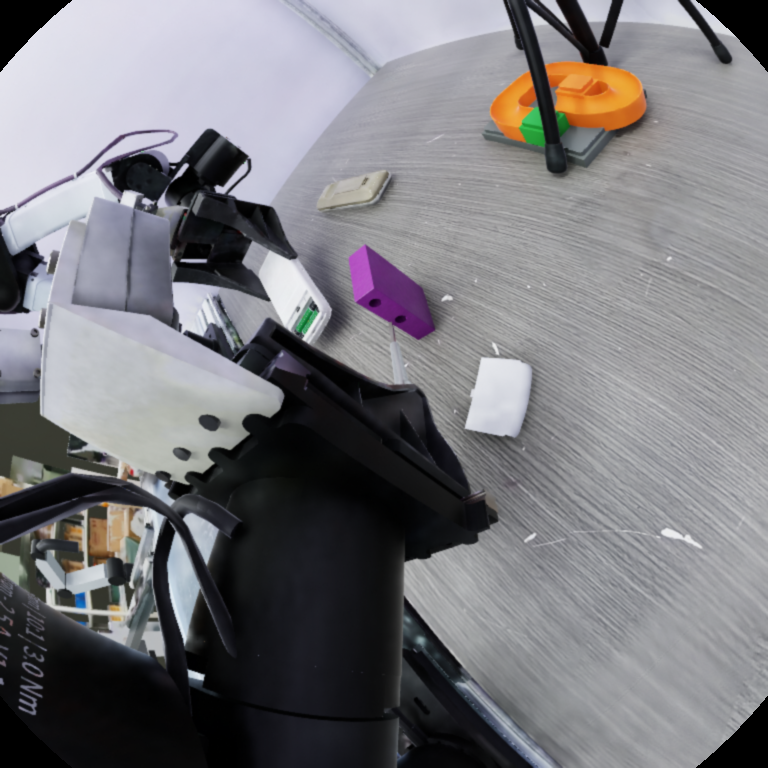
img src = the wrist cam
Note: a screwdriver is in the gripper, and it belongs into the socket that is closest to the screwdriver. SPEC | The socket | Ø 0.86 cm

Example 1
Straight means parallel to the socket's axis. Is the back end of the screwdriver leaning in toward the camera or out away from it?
toward
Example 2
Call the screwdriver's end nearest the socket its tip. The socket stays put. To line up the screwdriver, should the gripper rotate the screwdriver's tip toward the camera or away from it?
Rotate the tip 12° toward the camera.
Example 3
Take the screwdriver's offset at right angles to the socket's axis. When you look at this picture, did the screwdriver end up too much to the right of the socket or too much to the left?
left
